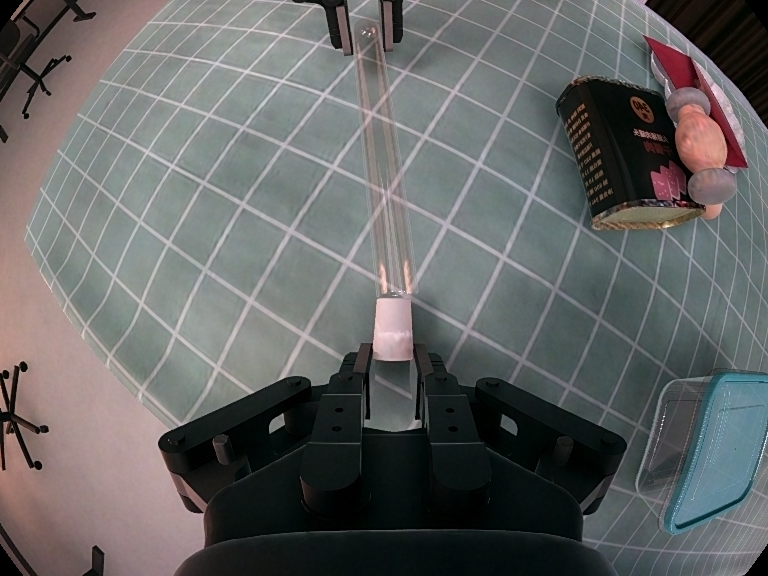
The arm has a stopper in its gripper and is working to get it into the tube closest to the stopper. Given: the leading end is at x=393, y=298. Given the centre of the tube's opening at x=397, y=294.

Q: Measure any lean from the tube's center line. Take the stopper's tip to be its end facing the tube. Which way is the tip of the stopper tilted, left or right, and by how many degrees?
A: Right, 7 degrees
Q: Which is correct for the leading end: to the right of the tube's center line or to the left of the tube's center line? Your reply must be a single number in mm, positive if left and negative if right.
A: 1.9
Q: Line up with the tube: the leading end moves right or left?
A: right
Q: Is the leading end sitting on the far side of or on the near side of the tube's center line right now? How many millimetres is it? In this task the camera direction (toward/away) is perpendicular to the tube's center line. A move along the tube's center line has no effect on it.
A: Unclear from this view: probably between 9.0 mm to the near side and 13.0 mm to the far side. I'd look again from closer, or from another side.
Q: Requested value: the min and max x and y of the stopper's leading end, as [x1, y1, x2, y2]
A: [376, 297, 410, 299]
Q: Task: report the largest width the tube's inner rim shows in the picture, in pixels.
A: 39
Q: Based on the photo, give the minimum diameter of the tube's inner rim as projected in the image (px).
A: 3
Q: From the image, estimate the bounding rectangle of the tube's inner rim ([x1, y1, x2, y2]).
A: [378, 291, 416, 297]
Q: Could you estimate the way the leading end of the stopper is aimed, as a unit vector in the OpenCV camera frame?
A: [0.02, -1.00, 0.09]
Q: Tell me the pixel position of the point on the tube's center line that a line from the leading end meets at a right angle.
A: x=397, y=298
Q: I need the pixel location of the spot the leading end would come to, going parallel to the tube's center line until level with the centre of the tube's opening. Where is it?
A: x=393, y=295
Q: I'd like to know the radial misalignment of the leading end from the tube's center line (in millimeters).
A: 1.9
